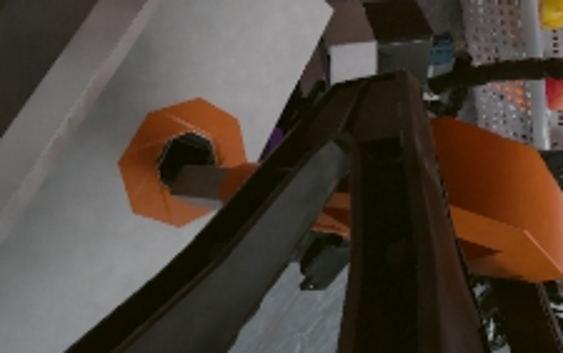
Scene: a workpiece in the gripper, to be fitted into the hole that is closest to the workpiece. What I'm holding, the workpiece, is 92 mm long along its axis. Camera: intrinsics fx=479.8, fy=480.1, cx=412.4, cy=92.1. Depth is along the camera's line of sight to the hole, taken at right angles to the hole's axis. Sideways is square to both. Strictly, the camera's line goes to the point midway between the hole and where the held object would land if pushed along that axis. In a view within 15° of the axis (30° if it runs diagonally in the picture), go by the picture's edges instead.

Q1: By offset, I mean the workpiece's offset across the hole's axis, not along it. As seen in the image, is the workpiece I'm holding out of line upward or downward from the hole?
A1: downward
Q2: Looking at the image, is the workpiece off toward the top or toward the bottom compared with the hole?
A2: It's off toward the bottom of the image.
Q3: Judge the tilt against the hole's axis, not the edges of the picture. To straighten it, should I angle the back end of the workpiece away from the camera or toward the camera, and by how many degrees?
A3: Toward the camera, 3 degrees
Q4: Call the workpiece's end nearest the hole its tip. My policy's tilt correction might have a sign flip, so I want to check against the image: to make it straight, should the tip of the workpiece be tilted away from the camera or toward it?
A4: The tip should be tilted away from the camera.
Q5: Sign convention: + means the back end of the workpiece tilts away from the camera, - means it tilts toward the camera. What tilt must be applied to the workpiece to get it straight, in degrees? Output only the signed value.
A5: -3
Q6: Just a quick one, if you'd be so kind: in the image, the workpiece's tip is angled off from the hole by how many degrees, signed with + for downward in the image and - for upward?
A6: +11°
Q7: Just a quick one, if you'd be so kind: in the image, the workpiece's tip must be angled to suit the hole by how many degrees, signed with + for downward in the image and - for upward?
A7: -11°
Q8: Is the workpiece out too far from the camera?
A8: No
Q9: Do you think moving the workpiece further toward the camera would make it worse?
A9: Yes
